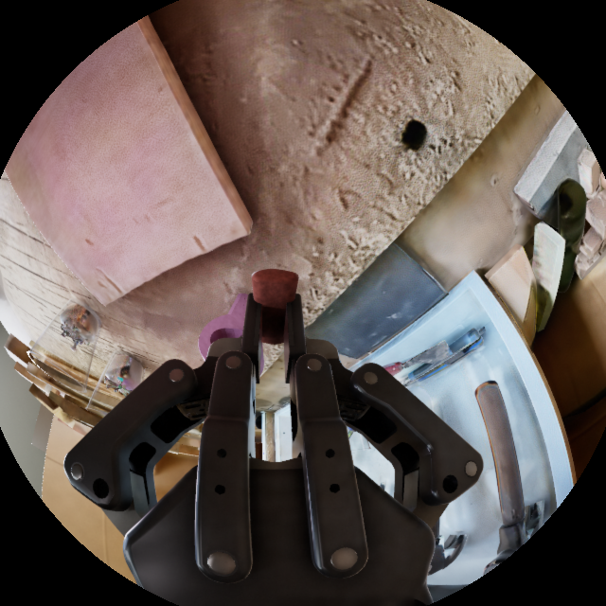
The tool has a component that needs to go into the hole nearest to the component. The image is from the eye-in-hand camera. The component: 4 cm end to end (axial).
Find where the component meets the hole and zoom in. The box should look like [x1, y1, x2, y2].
[150, 200, 360, 410]
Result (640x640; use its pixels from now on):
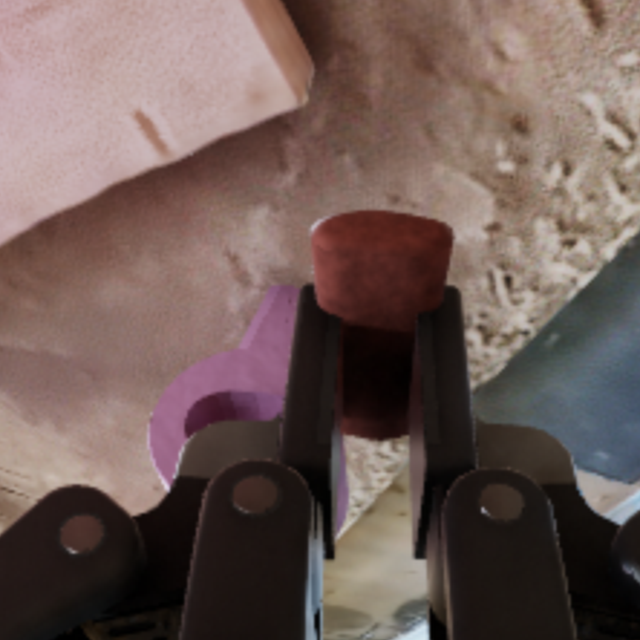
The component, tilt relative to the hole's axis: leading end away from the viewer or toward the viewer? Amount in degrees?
5° toward
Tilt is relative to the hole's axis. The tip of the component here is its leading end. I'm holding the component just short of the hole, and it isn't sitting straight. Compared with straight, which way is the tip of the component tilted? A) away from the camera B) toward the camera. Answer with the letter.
B
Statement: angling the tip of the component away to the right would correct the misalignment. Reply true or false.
true
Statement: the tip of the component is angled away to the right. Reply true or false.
false
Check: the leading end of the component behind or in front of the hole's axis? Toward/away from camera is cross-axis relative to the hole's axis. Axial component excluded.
in front
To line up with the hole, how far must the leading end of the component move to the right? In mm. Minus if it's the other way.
-24.3
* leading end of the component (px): (375, 417)
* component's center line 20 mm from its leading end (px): (377, 334)
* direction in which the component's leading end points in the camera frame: [-0.12, 0.75, 0.65]
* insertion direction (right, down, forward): [-0.10, 0.69, 0.72]
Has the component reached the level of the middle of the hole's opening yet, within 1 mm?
no
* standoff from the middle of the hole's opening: 9.1 mm
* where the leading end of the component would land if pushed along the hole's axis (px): (375, 445)
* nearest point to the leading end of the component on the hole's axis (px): (235, 394)
